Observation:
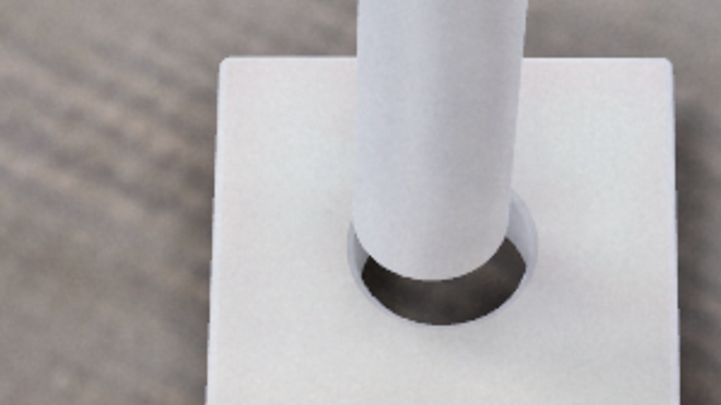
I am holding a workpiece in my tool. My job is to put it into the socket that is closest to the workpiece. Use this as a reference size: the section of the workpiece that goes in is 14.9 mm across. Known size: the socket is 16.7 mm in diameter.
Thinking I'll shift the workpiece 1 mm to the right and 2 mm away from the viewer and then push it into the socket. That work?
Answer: No. Swing the workpiece's top 3 deg to the left and 4 deg toward the viewer, pivoting on its bottom. Then make that move, and push it straight in.
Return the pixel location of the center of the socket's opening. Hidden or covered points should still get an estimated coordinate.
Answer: (442, 245)
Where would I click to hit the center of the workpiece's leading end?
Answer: (430, 217)
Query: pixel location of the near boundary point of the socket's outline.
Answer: (447, 323)
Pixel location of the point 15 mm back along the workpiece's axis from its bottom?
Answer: (433, 125)
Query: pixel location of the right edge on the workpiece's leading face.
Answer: (508, 215)
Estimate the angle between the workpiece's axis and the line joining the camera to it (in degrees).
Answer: 34
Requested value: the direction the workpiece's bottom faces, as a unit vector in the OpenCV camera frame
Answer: [-0.08, 0.50, 0.86]
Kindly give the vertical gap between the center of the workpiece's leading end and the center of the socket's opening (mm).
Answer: 9
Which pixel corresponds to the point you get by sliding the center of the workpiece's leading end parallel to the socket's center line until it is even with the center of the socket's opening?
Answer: (433, 263)
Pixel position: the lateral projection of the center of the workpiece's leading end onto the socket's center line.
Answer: (440, 198)
